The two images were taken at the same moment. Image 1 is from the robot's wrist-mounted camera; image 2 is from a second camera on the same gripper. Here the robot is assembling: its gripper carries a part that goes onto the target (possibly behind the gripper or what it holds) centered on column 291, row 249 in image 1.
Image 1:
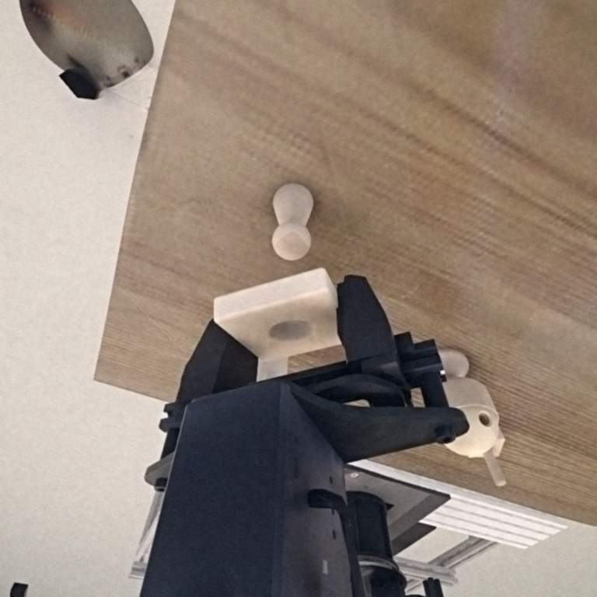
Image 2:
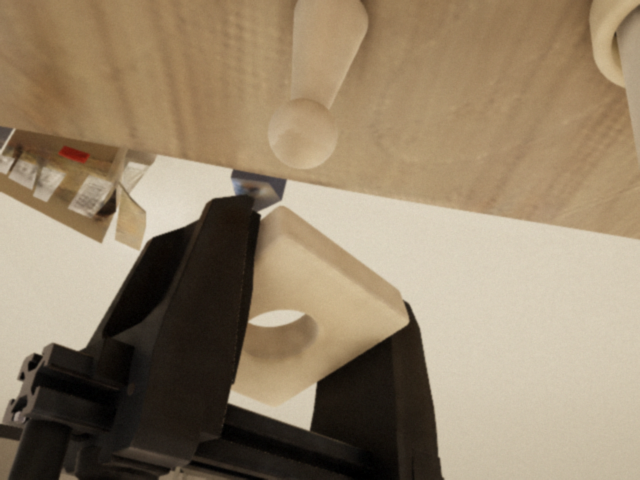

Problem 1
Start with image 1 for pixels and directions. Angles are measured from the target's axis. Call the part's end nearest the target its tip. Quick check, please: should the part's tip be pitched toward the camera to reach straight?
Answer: No
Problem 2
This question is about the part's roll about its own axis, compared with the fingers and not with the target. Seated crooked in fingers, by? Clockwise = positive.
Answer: +2°
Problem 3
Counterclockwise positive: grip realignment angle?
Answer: +2°
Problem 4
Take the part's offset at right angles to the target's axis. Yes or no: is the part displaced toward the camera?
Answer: No
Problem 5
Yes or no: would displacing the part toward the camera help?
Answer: Yes
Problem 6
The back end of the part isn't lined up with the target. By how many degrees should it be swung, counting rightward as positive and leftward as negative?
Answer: -7°
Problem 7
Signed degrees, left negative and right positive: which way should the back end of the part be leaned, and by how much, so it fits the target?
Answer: -7°
